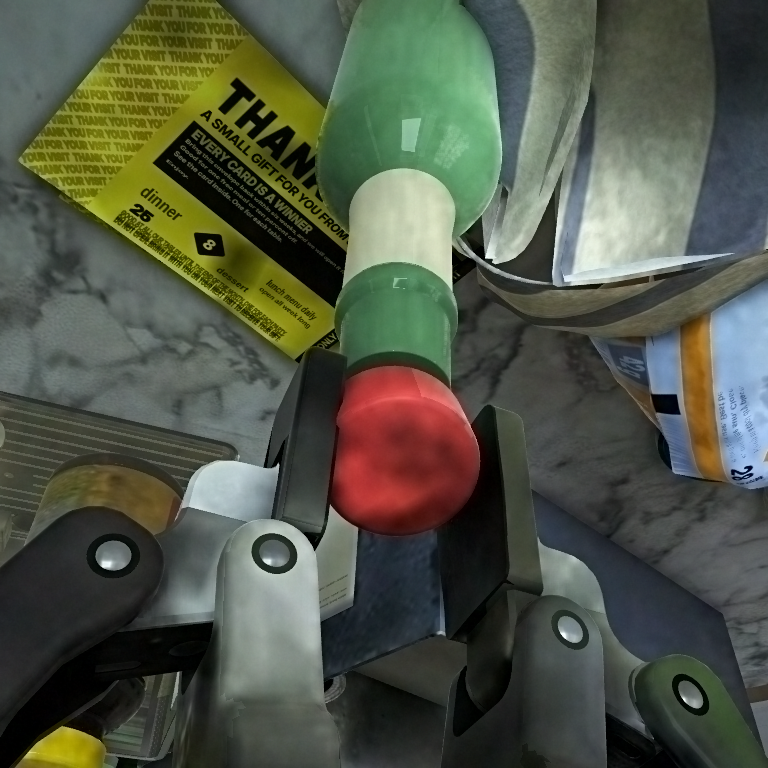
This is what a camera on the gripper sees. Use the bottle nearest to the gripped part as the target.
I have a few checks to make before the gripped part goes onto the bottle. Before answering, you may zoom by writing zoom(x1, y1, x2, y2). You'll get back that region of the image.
zoom(260, 260, 560, 560)
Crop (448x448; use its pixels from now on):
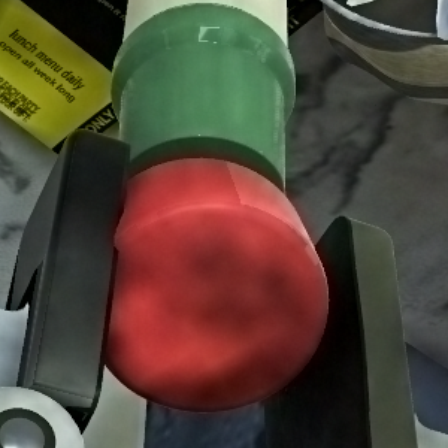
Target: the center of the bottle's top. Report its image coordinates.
(200, 197)
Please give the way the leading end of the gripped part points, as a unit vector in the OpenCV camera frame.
[-0.09, -0.37, 0.92]
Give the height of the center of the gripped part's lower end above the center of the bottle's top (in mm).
10 mm
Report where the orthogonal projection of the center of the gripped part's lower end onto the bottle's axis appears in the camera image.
(199, 262)
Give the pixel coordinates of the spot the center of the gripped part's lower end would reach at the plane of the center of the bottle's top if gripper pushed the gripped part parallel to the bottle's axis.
(197, 196)
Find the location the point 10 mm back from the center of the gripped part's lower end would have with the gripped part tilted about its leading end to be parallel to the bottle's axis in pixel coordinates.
(195, 331)
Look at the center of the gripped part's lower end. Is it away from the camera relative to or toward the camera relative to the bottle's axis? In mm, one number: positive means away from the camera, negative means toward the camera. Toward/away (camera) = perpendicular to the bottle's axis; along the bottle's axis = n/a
0
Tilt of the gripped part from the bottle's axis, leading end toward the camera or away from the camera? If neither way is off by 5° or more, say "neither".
Away
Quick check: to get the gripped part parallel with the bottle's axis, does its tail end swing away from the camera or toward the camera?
Away
